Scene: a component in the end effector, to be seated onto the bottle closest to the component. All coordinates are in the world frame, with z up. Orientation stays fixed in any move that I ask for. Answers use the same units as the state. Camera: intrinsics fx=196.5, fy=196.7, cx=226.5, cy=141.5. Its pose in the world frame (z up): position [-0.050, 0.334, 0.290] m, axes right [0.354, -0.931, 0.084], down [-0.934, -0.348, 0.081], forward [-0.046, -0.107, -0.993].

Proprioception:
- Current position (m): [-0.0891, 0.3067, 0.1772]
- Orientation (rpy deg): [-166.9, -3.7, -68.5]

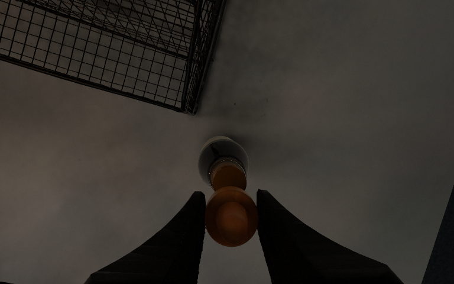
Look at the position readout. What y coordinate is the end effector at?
0.3067
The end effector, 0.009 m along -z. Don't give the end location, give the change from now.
[0.0000, 0.0000, -0.0090]
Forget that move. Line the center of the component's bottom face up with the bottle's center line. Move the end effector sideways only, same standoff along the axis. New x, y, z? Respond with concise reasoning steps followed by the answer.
Now at [-0.0891, 0.3067, 0.1772]
Move by [0.0117, 0.0027, 0.0000]
x: -0.0891 + 0.0117 = -0.0774
y: 0.3067 + 0.0027 = 0.3094
z: 0.1772 + 0.0000 = 0.1772
Answer: [-0.0774, 0.3094, 0.1772]
